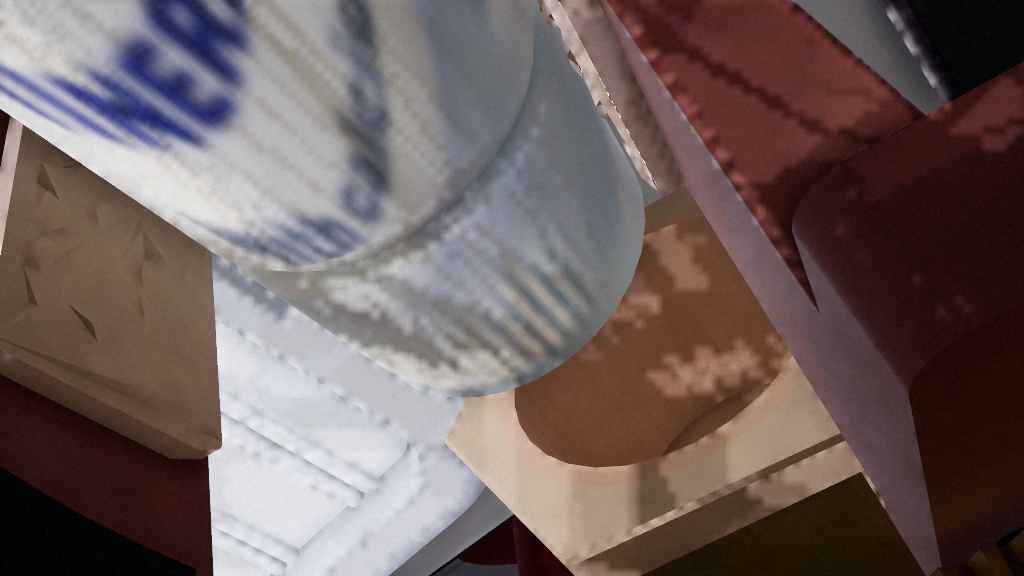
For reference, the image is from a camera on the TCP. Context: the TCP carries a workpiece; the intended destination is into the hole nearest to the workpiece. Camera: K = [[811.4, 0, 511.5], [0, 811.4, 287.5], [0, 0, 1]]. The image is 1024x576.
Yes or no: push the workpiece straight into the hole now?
No. Tilt the workpiece's back end 22.9° farther from the camera, pivoting on its leading end. Move the workpiece 10.6 mm right and 8.0 mm closer to the camera. Then slide it straight in.
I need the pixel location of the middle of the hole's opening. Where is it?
(651, 328)
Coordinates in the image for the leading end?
(498, 254)
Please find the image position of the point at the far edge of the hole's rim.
(595, 264)
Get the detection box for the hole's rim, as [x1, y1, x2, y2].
[514, 215, 816, 466]
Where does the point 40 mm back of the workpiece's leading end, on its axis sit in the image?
(315, 55)
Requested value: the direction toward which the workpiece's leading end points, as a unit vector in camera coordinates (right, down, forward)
[0.43, 0.45, 0.78]
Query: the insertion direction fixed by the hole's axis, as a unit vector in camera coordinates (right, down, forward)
[0.55, 0.68, 0.48]
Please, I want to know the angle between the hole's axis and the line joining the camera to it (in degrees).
53.3°
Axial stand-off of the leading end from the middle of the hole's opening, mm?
19.2 mm
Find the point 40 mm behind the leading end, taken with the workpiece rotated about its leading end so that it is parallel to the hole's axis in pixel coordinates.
(299, 3)
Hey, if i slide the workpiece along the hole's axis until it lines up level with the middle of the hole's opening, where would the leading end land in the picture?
(571, 346)
